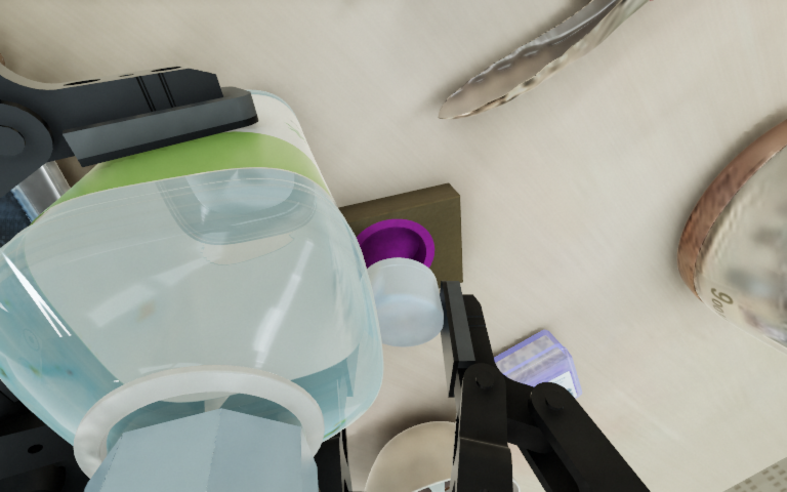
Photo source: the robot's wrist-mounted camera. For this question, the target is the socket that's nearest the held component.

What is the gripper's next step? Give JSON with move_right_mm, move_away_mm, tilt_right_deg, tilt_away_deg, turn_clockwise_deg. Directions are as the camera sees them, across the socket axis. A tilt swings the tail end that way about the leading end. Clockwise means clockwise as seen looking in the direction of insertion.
{"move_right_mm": 1.7, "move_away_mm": 6.5, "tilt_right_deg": 15, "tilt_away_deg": -3, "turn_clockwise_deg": 0}
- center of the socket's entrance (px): [391, 257]
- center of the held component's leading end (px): [398, 285]
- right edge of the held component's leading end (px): [436, 278]
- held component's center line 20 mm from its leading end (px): [398, 324]
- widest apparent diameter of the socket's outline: 72 px
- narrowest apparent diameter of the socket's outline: 57 px
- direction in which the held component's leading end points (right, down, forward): [0.02, -0.65, 0.76]
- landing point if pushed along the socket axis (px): [384, 248]
